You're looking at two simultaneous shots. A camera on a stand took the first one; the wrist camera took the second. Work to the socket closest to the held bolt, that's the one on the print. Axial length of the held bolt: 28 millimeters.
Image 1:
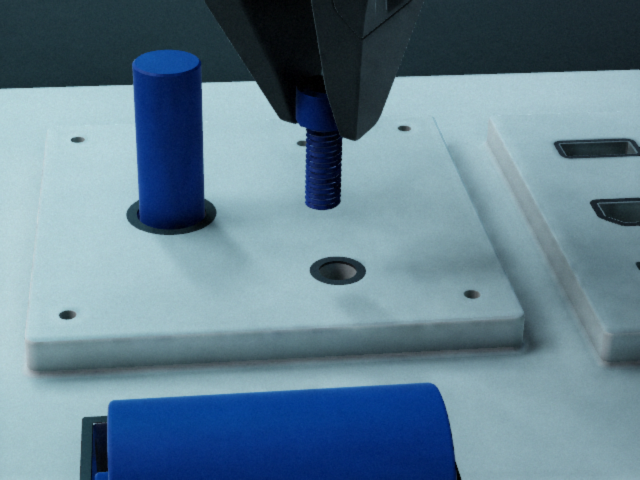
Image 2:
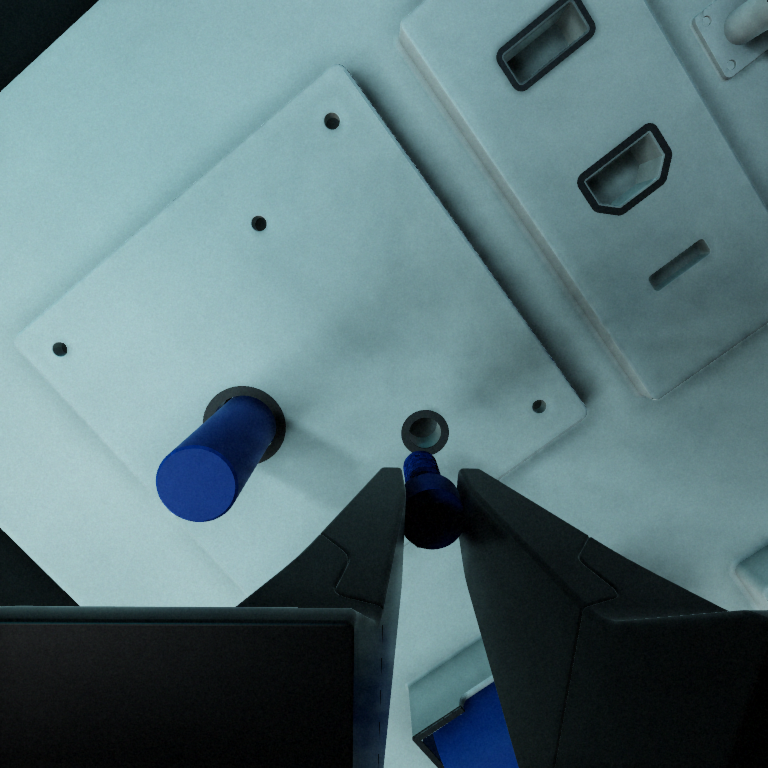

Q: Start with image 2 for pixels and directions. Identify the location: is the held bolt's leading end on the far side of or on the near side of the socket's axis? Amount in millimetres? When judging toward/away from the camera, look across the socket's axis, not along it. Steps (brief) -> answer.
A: Image 2: leading end at (419, 465), socket at (425, 433)
Image 1: leading end at (322, 202), socket at (337, 270)
Let g be the gap along the axis, d the offset away from image 2's camera, and s the offset to the right in image 2
s ≈ -3.6 mm
In image 2 it looks 7.0 mm out along the axis: 0.31 g + 0.95 d + 0.04 s = 7.0
In image 1 it looks 15.4 mm out along the axis: 0.86 g - 0.49 d - 0.12 s = 15.4
Solving: g = 18.3 mm, d = 1.6 mm
Answer: Far side, 1.6 mm
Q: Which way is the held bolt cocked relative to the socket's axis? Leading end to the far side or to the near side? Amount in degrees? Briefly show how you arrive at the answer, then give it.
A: If it were straight, the held bolt would be seen about 21° from end-on
It's seen about 21° from end-on
Its back end leans 21 - 21 = 0°
Answer: 0°
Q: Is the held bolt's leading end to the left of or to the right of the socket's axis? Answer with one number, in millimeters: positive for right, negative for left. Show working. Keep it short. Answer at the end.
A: Leading end at (419, 465), socket at (425, 433)
Gap along the axis ≈ 18.2 mm
Pushed straight in, it lands at (414, 441)
Its miss has a component of 13.1 px left
Scale that way ≈ 3.65 px/mm
Offset = 13.1 / 3.65 = 3.6 mm
Answer: -3.6
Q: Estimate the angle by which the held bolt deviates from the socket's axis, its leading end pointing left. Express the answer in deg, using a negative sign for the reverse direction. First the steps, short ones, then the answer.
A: Leading end at (419, 465)
20 mm back along its center line: (428, 501)
If it were straight, that would be at (428, 500)
The difference has a component of 0.1 px right
At about 4.92 px/mm, that's 0.1 / 4.92 = 0.0 mm
Its back end leans asin(0.0 / 20) = 0° that way
Answer: 0
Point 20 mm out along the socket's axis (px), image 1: (339, 193)
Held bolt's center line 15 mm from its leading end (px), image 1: (324, 141)
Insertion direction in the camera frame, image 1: [-0.02, 0.87, 0.49]
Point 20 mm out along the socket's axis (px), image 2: (433, 458)
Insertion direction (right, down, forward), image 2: [-0.02, -0.21, 0.98]
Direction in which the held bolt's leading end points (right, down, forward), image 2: [-0.02, -0.21, 0.98]
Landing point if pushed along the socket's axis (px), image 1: (321, 271)
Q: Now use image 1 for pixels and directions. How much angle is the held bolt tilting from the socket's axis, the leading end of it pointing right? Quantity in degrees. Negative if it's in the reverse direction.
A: 0
